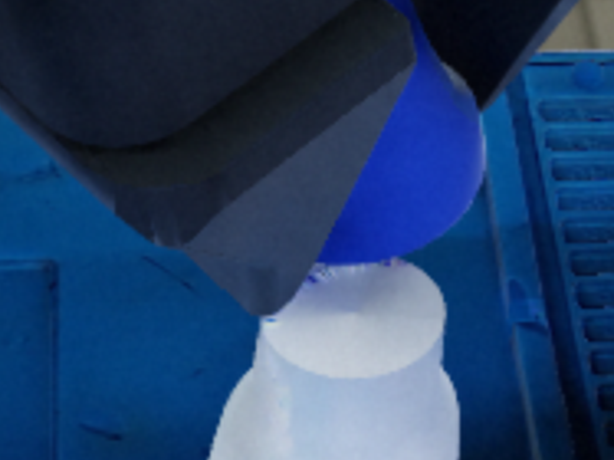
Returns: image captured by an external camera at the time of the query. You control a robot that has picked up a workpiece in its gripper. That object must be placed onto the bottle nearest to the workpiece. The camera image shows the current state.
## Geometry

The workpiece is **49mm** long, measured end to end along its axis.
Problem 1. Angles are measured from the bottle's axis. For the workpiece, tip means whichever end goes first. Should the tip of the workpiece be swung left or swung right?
It should be swung left.
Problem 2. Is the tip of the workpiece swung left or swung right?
It's swung right.
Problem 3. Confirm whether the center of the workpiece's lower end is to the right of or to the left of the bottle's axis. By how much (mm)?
0.5 mm right
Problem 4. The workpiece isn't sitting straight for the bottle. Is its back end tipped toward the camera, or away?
Toward
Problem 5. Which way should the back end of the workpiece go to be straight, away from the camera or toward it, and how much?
Away from the camera, 5.0 degrees.
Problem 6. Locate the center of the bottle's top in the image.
(355, 314)
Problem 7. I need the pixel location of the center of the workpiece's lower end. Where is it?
(364, 175)
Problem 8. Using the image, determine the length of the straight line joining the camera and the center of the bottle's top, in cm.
24.3 cm
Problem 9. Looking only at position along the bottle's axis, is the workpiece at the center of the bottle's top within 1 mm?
No
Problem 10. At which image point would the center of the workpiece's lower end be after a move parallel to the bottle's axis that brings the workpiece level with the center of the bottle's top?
(359, 314)
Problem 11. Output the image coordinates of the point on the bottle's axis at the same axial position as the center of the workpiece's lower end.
(359, 175)
